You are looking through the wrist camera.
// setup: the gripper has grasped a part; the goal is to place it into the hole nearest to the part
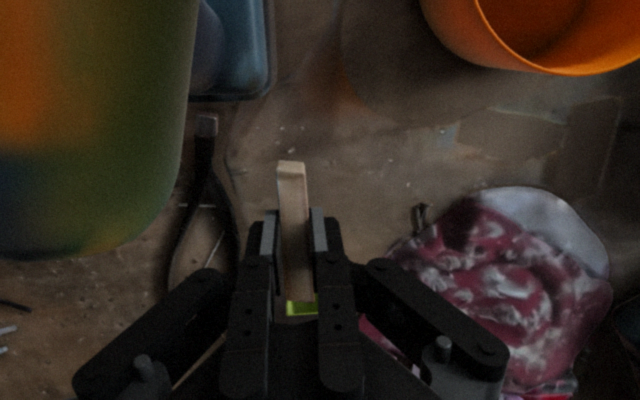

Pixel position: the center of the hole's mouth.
(305, 300)
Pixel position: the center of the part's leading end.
(300, 294)
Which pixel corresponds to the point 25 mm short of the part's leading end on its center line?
(298, 248)
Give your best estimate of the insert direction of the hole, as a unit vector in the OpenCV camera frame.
[0.14, 0.94, 0.31]
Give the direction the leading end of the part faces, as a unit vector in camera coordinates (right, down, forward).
[0.04, 0.95, 0.32]
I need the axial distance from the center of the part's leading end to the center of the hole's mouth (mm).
16
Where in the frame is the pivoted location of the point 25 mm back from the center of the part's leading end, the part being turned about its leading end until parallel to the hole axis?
(292, 249)
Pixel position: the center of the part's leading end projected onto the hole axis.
(301, 275)
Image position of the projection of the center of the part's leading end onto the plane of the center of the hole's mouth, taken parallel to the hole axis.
(305, 321)
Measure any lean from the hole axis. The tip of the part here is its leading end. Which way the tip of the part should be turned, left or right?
It should be turned to the right.
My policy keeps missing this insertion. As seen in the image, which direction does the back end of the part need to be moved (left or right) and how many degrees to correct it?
Left, 6 degrees
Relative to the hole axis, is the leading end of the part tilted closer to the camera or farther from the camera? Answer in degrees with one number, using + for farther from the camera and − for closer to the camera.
1
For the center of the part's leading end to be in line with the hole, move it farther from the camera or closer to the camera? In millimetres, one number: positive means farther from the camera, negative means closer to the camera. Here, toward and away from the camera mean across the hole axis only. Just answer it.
20
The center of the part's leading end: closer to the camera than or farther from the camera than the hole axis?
Closer
